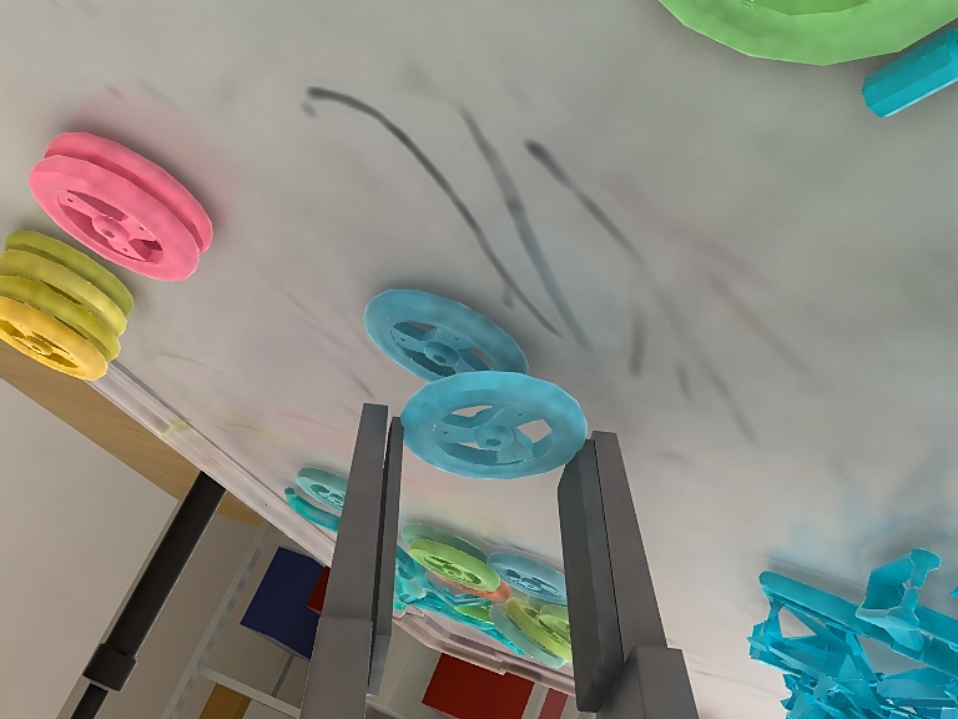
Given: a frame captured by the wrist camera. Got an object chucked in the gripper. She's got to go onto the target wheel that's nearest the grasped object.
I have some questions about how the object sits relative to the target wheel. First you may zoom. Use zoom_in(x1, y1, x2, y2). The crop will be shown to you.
zoom_in(300, 120, 790, 610)
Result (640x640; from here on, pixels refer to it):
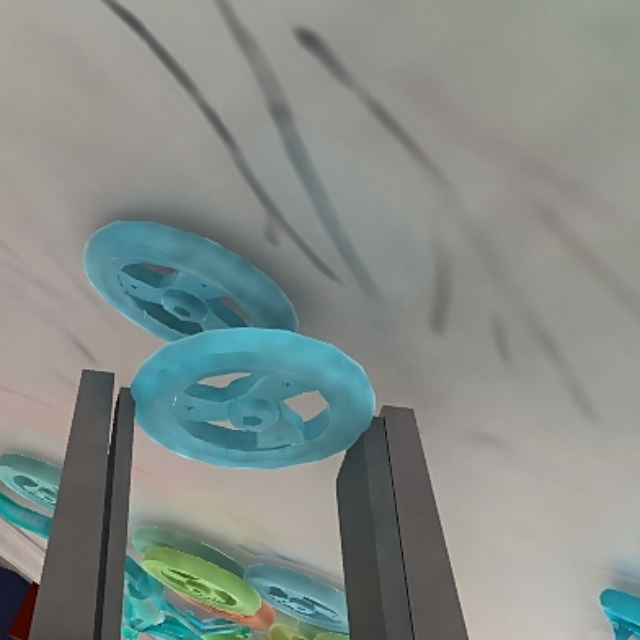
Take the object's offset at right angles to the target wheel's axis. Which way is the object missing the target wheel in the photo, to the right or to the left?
It's missing it to the right.
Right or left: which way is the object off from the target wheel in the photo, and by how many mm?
Right, 12.5 mm
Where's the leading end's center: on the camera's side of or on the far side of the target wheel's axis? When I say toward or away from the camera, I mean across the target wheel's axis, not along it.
Camera's side
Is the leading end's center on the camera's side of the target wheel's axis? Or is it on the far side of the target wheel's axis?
Camera's side
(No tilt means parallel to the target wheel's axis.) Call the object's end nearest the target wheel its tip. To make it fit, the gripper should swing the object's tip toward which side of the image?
Right
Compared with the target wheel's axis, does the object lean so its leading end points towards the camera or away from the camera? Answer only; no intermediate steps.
Away
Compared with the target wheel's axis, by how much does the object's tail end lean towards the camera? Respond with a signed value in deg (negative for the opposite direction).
+13
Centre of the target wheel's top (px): (181, 311)
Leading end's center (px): (252, 386)
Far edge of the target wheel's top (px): (168, 348)
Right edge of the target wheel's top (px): (284, 358)
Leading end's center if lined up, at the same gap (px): (158, 359)
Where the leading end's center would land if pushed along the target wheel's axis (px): (274, 336)
